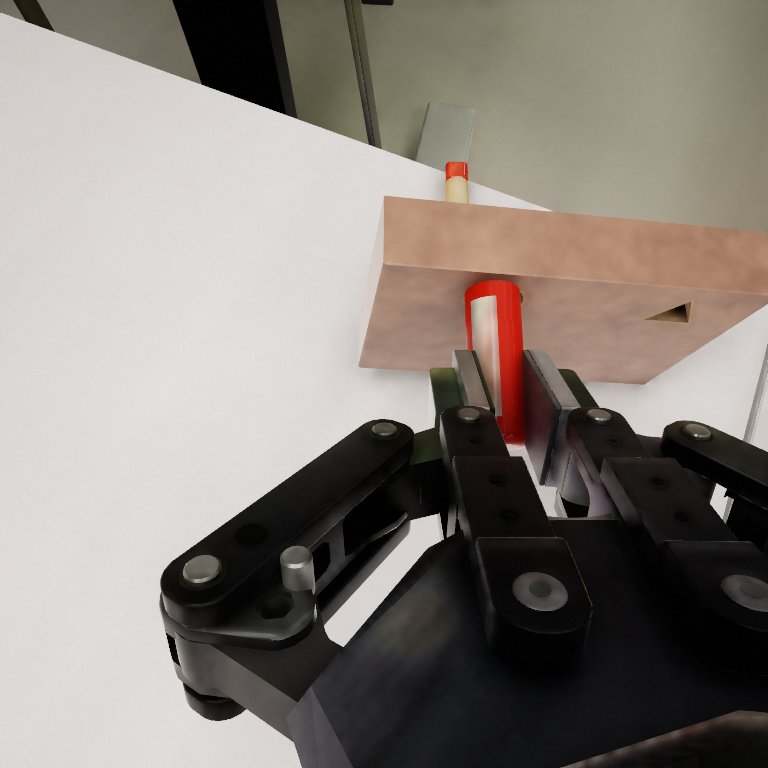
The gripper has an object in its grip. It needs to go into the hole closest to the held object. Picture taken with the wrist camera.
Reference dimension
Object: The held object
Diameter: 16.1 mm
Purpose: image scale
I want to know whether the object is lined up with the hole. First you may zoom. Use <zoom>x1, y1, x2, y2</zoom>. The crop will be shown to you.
<zoom>370, 210, 600, 440</zoom>
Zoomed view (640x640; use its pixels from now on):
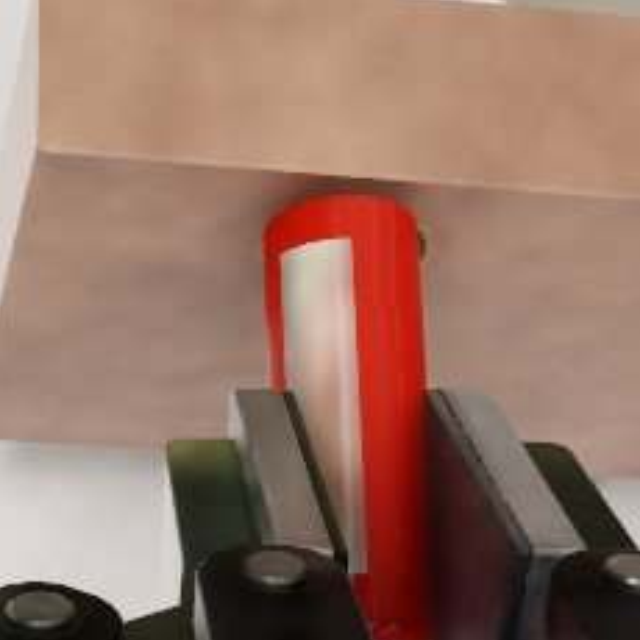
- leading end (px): [339, 228]
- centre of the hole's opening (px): [343, 253]
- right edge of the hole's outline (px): [427, 246]
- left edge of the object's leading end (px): [262, 234]
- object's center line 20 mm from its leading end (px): [347, 406]
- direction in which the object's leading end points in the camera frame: [0.01, -0.96, 0.29]
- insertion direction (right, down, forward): [0.01, -0.93, 0.36]
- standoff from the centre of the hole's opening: 2 mm
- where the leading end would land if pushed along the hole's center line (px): [338, 215]
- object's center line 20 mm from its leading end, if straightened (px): [349, 400]
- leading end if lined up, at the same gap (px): [344, 266]
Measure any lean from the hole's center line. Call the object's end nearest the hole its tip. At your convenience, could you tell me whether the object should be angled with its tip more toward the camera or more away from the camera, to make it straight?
Away
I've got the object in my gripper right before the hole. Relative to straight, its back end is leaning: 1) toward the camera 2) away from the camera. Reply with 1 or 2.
2
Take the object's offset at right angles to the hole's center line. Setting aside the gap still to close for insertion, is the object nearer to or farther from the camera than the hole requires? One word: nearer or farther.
nearer
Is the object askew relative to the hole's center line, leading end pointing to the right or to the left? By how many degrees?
right, 1°
